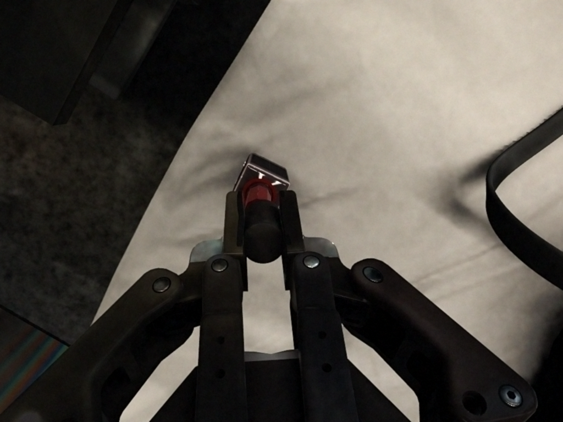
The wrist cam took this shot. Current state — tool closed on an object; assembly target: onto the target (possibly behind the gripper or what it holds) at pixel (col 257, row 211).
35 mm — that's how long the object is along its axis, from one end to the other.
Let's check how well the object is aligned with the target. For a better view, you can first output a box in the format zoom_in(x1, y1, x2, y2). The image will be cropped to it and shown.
zoom_in(220, 190, 320, 290)
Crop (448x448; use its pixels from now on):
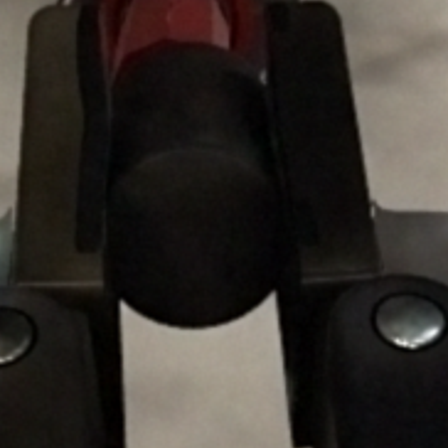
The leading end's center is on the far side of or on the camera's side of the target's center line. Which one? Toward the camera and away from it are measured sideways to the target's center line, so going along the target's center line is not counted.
Far side
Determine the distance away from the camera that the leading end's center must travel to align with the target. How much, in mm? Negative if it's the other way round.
-1.8
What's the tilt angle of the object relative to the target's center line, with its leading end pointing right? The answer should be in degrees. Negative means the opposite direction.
0
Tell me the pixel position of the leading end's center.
(191, 119)
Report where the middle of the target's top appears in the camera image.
(168, 97)
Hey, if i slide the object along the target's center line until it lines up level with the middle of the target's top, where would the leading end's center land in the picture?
(191, 114)
